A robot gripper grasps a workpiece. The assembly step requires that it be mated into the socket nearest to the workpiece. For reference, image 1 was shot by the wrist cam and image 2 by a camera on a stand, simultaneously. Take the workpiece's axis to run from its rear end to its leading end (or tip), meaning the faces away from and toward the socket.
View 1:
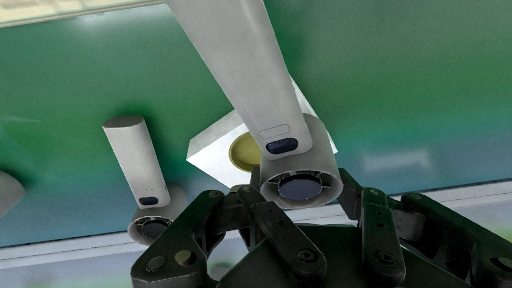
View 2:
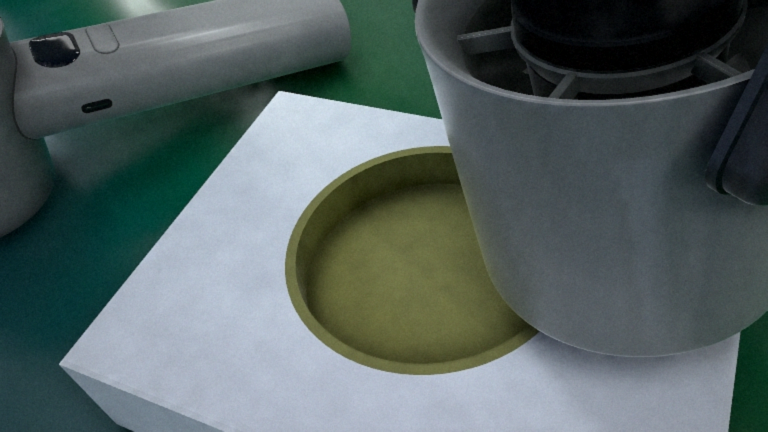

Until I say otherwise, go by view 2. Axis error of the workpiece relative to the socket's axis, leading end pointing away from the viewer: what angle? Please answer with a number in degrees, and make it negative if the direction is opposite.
-1.3

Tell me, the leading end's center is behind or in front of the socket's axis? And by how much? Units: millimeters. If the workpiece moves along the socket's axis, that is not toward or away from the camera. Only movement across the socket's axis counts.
In front, 3.3 mm

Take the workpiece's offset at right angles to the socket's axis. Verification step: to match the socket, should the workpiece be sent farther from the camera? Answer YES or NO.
YES
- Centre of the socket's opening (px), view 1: (260, 153)
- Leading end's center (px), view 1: (293, 136)
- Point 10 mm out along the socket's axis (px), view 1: (261, 161)
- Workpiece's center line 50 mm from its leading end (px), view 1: (299, 187)
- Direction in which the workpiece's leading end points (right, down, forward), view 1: [0.02, -0.76, 0.65]
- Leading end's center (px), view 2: (628, 233)
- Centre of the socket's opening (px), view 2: (426, 244)
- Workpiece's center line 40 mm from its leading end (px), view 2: (623, 56)
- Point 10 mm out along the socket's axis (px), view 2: (422, 213)
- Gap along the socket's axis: 8.9 mm
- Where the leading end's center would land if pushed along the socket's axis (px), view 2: (622, 262)
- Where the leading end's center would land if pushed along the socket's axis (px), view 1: (291, 129)
